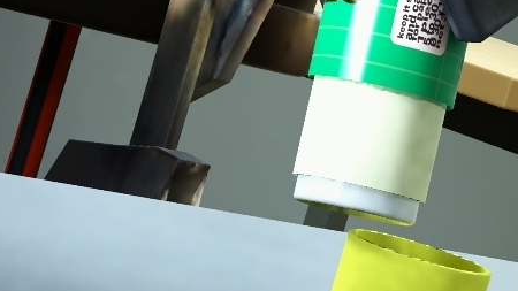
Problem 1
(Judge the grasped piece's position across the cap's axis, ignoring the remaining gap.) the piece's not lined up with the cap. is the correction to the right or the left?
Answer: to the right

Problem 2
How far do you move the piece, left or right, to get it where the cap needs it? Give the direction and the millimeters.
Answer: 15.2 mm right

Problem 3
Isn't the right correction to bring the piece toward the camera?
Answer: No

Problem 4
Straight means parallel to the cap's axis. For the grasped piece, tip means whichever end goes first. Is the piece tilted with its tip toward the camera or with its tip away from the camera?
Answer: It's tilted 9° with its tip toward the camera.

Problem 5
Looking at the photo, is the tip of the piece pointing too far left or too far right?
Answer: It's pointing too far right.

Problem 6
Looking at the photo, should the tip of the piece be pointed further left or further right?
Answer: It should be pointed further left.

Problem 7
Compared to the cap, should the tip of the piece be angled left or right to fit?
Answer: Left.
